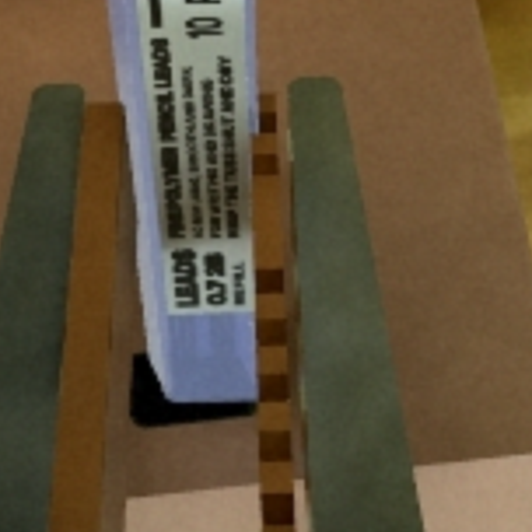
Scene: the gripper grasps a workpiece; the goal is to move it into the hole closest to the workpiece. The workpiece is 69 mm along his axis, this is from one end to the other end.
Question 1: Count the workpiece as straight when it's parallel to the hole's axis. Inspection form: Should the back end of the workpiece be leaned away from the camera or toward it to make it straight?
The back end should be leaned 8° away from the camera.
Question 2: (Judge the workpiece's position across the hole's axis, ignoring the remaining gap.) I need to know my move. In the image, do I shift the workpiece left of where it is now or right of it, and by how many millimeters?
Left of it, 2.1 mm
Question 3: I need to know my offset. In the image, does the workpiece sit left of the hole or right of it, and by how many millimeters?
Right of it, 2.1 mm
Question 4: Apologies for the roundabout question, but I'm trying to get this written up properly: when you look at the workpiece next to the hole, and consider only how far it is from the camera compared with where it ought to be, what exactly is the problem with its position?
It's too close to the camera
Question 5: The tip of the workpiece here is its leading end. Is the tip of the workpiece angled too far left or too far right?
Too far left
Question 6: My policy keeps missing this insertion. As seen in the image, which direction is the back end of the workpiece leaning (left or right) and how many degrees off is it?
Right, 7 degrees
